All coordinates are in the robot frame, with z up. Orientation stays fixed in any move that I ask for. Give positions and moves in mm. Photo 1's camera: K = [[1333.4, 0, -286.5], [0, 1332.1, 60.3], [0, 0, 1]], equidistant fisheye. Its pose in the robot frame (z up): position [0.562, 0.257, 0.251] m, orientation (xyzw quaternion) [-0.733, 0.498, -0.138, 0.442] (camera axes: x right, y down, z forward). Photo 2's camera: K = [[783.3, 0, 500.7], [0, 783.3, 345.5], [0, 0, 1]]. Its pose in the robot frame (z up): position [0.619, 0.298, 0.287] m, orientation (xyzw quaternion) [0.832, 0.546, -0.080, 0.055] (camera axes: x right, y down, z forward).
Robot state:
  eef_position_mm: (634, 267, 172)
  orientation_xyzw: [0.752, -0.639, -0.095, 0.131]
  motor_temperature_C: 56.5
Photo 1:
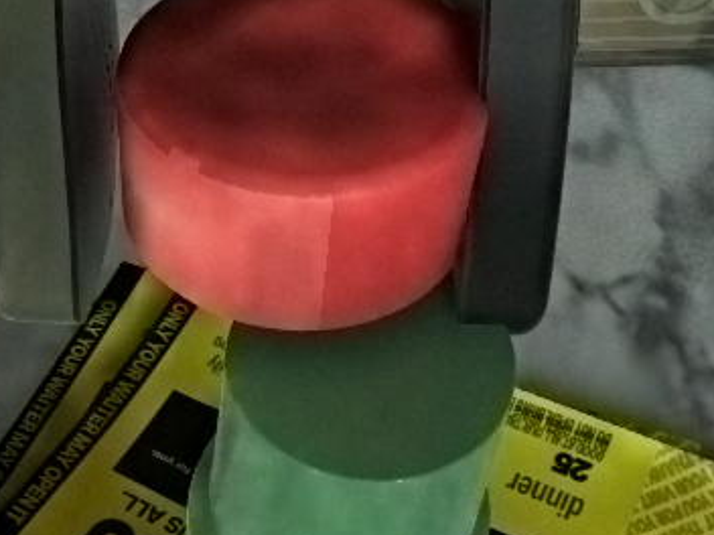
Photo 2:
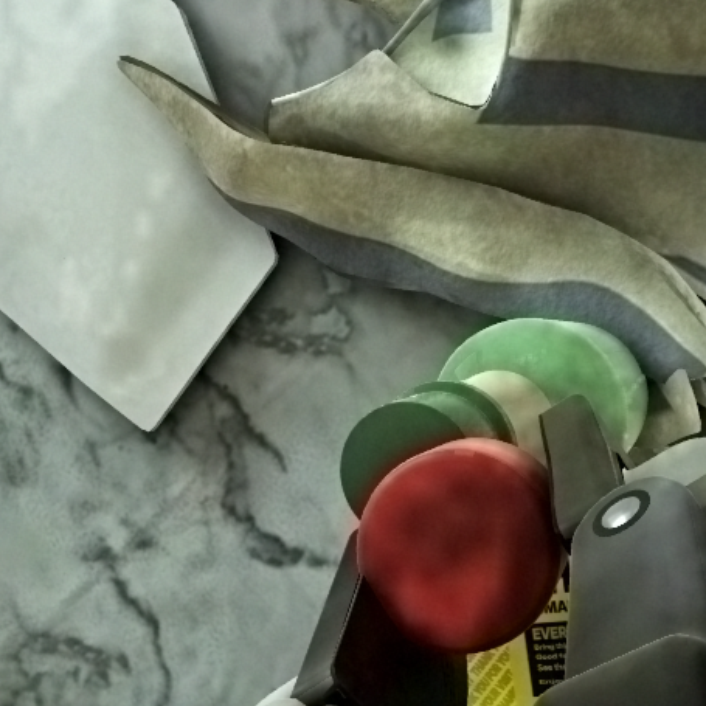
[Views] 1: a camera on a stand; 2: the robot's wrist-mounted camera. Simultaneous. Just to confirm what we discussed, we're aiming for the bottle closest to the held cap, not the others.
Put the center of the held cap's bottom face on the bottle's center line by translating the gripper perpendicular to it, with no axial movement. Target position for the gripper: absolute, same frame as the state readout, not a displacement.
(623, 259, 172)
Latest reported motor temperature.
56.5 C
